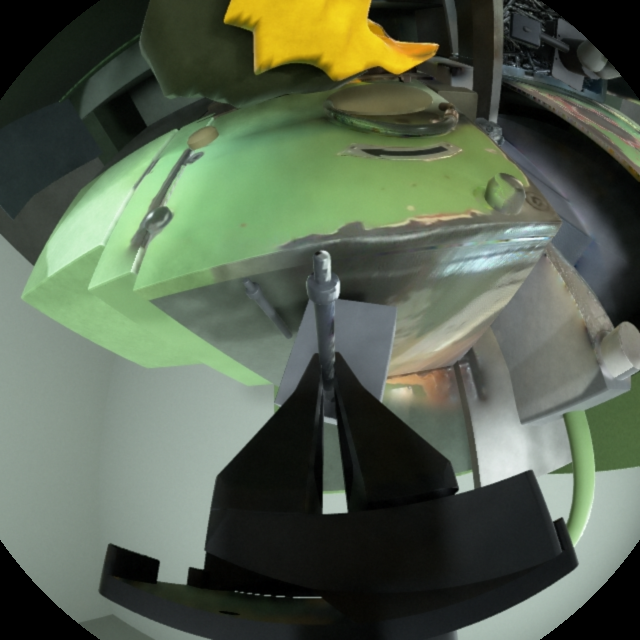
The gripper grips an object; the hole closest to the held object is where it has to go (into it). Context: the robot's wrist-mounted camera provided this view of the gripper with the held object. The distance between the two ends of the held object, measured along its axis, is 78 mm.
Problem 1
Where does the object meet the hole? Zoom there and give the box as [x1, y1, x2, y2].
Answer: [270, 320, 370, 420]
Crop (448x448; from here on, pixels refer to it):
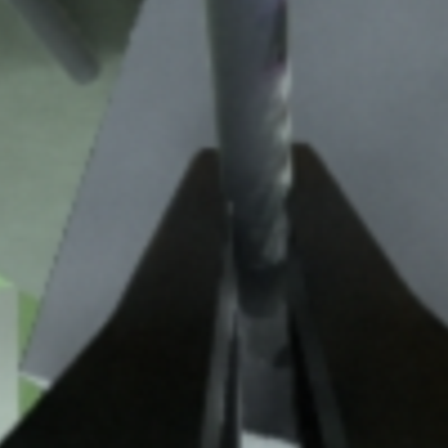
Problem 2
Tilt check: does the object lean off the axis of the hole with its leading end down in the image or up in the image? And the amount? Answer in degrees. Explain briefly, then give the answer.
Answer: Leading end at x=261, y=295
50 mm back along its center line: x=247, y=20
If it were straight, that would be at x=130, y=102
The difference has a component of 77.8 px up in the image
At about 12.94 px/mm, that's 77.8 / 12.94 = 6.0 mm
Its rear end leans asin(6.0 / 50) = 7° that way, so its leading end points down in the image
Final answer: down, 7 degrees
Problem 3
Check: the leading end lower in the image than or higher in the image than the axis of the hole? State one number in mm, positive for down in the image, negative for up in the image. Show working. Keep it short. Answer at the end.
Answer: Leading end at x=261, y=295, hole at x=278, y=334
Gap along the axis ≈ 8.1 mm
Pushed straight in, it lands at x=274, y=314
Its miss has a component of 20.7 px up in the image
Scale that way ≈ 8.6 px/mm
Offset = 20.7 / 8.6 = 2.4 mm
Final answer: -2.4
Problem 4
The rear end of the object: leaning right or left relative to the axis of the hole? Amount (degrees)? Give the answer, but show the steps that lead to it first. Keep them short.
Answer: Leading end at x=261, y=295
50 mm back along its center line: x=247, y=20
If it were straight, that would be at x=130, y=102
The difference has a component of 113.1 px right
At about 14.16 px/mm, that's 113.1 / 14.16 = 8.0 mm
Its rear end leans asin(8.0 / 50) = 9° that way, so its leading end points left
Final answer: right, 9 degrees
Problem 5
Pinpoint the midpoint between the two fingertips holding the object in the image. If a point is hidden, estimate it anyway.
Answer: x=255, y=190
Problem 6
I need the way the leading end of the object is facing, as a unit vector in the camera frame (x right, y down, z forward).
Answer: [0.05, 0.60, 0.80]
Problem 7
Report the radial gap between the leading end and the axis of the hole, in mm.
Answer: 2.5 mm
